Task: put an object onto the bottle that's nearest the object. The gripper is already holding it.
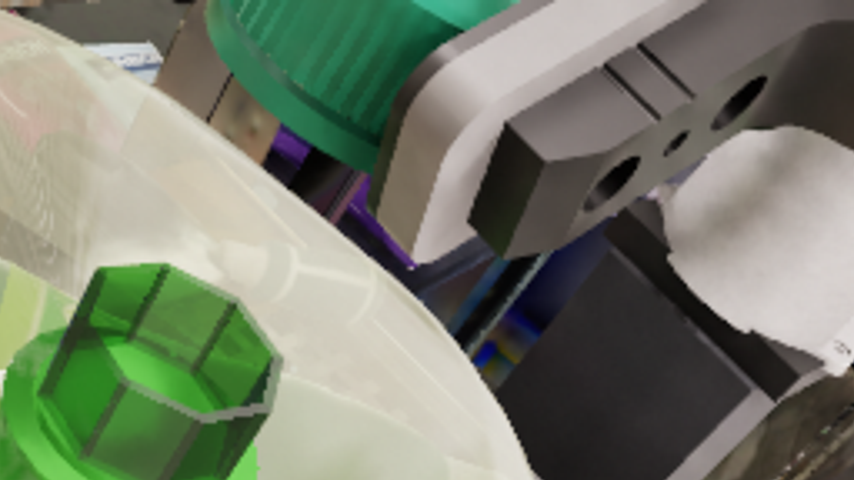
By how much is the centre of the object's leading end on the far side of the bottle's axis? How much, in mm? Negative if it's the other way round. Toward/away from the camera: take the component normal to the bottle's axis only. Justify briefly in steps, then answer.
Bottom at (345, 82), bottle at (183, 338)
Gap along the axis ≈ 35.3 mm
Pushed straight on, it lands at (200, 331)
Its miss has a component of 14.2 px further from the camera
Scale that way ≈ 5.2 px/mm
Offset = 14.2 / 5.2 = 2.7 mm
So: +2.7
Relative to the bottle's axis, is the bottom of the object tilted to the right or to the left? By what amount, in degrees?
2 deg left
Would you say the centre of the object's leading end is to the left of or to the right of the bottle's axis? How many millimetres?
1.2 mm right
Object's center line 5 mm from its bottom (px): (372, 41)
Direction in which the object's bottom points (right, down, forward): [-0.47, 0.63, 0.62]
